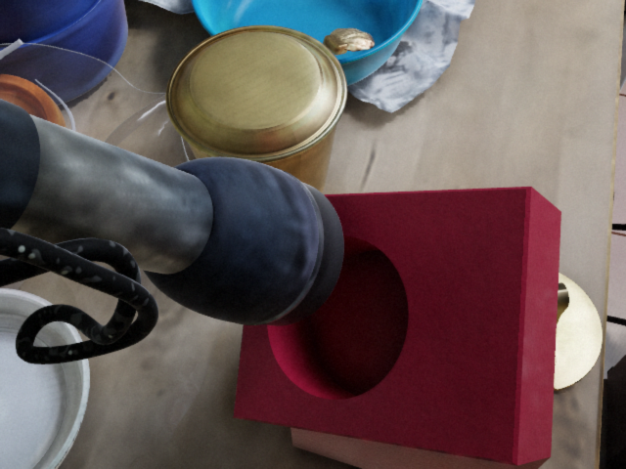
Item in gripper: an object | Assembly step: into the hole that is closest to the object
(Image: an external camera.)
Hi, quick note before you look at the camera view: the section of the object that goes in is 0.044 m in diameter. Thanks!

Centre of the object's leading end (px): (282, 253)
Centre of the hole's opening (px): (333, 316)
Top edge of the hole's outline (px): (352, 236)
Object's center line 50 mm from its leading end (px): (161, 220)
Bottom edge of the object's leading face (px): (265, 325)
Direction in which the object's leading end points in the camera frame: [0.53, 0.18, 0.83]
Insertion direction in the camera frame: [0.53, 0.18, 0.83]
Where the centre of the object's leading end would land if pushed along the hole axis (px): (304, 259)
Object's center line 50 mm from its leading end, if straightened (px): (161, 218)

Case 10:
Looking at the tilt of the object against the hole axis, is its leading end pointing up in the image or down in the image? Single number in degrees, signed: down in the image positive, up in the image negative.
0

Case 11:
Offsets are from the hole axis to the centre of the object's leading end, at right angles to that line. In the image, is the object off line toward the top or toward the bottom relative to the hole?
Toward the top

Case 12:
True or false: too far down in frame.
False

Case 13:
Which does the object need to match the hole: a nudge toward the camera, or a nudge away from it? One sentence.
It needs a nudge toward the camera.

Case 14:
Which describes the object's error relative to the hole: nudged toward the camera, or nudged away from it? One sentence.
It's nudged away from the camera.
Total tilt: 0°
